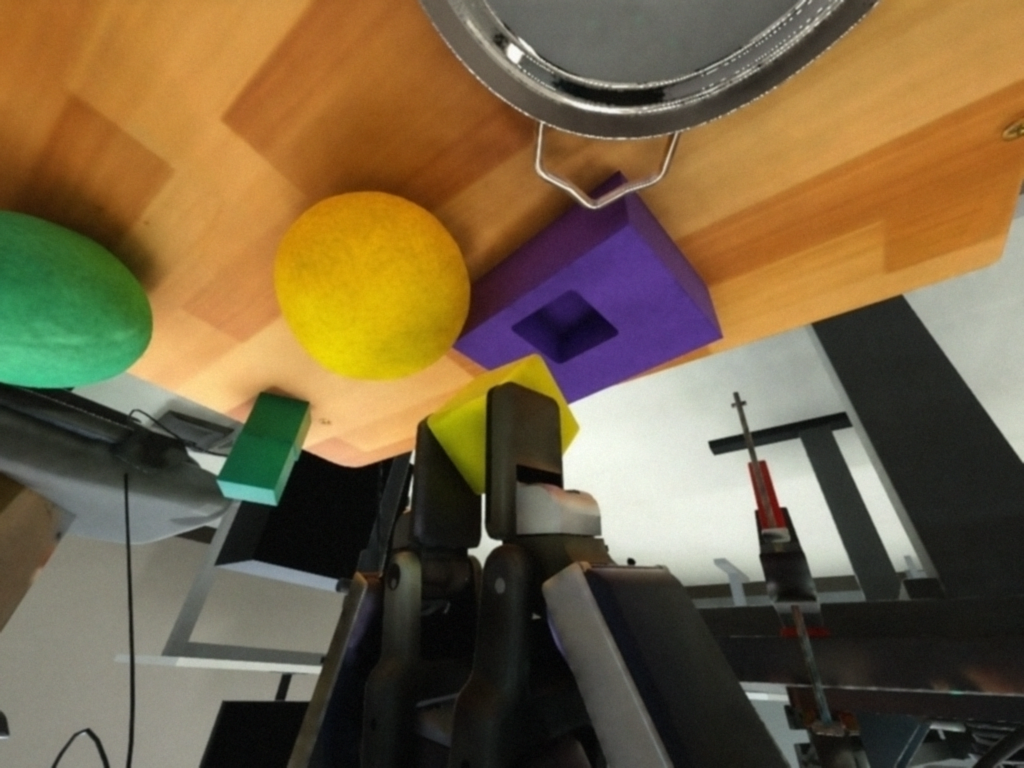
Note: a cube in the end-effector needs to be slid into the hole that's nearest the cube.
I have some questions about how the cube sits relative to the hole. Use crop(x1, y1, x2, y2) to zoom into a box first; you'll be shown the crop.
crop(380, 300, 670, 590)
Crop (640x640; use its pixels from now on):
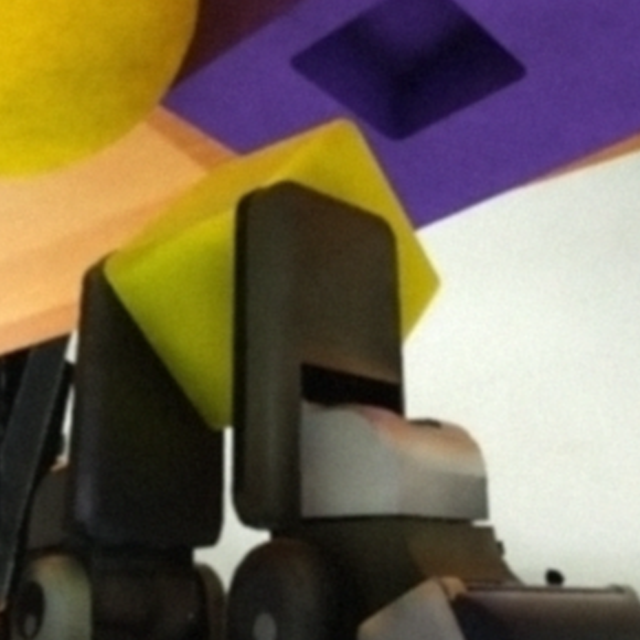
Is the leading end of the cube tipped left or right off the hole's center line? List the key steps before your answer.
Leading end at (325, 223)
20 mm back along its center line: (258, 298)
If it were straight, that would be at (321, 344)
The difference has a component of 60.5 px left
At about 7.33 px/mm, that's 60.5 / 7.33 = 8.3 mm
Its back end leans asin(8.3 / 20) = 25° that way, so its leading end points right
Final answer: Right
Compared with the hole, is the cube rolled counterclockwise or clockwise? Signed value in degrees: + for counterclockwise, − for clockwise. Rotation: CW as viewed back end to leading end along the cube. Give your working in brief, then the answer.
Across its leading end, its midline runs from (278, 141) to (370, 301)
Matched to the hole, that would run from (273, 143) to (375, 299)
So it's rolled about 4° clockwise
Final answer: -4
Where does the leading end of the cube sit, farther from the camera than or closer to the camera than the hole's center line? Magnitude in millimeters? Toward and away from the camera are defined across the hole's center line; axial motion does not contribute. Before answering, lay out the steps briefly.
Leading end at (325, 223), hole at (408, 67)
Gap along the axis ≈ 34.0 mm
Pushed straight in, it lands at (330, 56)
Its miss has a component of 12.2 px closer to the camera
Scale that way ≈ 3.99 px/mm
Offset = 12.2 / 3.99 = 3.1 mm
Final answer: 3.1 mm closer
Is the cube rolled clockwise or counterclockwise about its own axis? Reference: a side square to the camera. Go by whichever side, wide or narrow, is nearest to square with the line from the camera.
Clockwise
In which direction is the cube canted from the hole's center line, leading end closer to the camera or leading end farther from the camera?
Farther
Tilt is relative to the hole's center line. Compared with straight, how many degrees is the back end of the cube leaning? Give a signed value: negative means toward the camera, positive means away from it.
-23°
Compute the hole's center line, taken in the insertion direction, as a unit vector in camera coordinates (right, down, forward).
[0.05, -0.82, 0.58]
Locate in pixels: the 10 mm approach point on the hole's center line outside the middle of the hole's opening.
(409, 112)
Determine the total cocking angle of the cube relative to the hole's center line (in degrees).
33
